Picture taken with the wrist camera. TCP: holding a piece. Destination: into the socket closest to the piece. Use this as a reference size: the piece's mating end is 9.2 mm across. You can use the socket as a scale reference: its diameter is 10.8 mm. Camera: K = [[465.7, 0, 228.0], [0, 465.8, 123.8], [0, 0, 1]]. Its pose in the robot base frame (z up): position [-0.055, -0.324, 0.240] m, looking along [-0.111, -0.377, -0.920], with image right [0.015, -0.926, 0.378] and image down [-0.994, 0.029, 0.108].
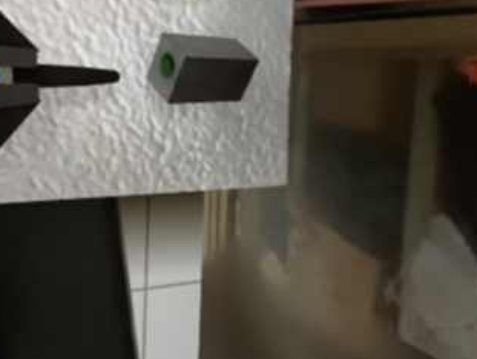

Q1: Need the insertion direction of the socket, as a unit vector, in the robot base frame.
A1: [0.00, -0.94, -0.35]

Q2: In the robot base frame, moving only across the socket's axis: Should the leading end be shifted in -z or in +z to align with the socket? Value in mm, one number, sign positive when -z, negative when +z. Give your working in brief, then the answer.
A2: Move down in the image ≈ -5.0 mm, along [-1.00, 0.00, 0.00]
Move away from the camera ≈ -0.1 mm, along [0.00, 0.35, -0.94]
z: -5.0 × 0.0 + -0.1 × -0.94 = 0.1 mm
Final answer: -0.1

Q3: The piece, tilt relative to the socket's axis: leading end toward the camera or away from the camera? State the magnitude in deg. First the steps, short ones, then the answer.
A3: If it were straight, the piece would be seen about 60° from end-on
It's seen about 63° from end-on
Its back end leans 63 - 60 = 3° away from the camera, so its leading end points toward the camera
Final answer: 3° toward

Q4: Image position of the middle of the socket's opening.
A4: [167, 65]

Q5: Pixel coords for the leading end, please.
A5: [118, 76]

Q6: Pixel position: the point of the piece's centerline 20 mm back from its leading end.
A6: [70, 76]

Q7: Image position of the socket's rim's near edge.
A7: [174, 65]

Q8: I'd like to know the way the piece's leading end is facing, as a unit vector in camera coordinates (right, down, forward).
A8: [0.76, -0.06, 0.64]

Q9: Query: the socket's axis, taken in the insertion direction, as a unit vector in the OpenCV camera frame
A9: [0.73, -0.06, 0.68]

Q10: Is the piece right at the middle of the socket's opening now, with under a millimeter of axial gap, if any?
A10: no

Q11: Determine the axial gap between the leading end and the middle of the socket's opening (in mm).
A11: 24.3

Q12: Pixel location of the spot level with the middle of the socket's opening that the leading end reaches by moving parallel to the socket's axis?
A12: [167, 76]

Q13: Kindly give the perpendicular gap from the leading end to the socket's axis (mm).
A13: 5.0
